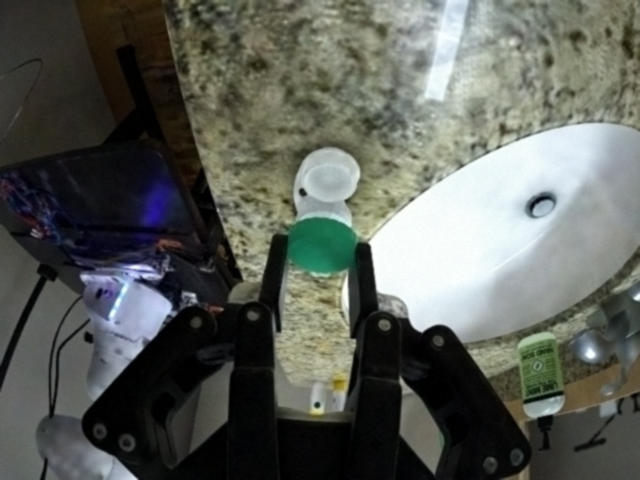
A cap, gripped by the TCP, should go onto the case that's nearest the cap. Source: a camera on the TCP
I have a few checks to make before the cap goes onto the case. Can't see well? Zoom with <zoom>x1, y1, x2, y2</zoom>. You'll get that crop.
<zoom>260, 100, 410, 250</zoom>
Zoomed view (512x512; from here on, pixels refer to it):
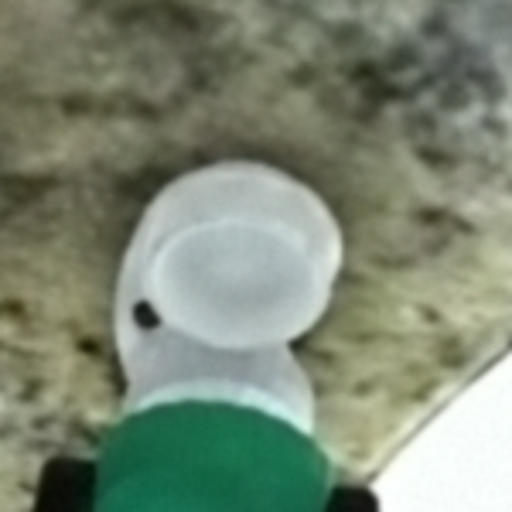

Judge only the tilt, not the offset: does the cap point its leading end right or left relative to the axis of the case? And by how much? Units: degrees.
right, 1 degree

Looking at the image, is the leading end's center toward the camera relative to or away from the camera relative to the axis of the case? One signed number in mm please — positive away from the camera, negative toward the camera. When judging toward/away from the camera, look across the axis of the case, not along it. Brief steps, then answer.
Leading end at (214, 478), case at (235, 285)
Gap along the axis ≈ 28.0 mm
Pushed straight on, it lands at (231, 326)
Its miss has a component of 40.9 px away from the camera
Scale that way ≈ 4.92 px/mm
Offset = 40.9 / 4.92 = 8.3 mm
Final answer: 8.3

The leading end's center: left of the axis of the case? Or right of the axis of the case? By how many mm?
0.0 mm

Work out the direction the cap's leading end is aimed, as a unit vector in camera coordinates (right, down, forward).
[0.11, -0.80, 0.59]

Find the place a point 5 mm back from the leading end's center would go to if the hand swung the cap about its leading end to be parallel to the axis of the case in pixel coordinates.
(210, 510)
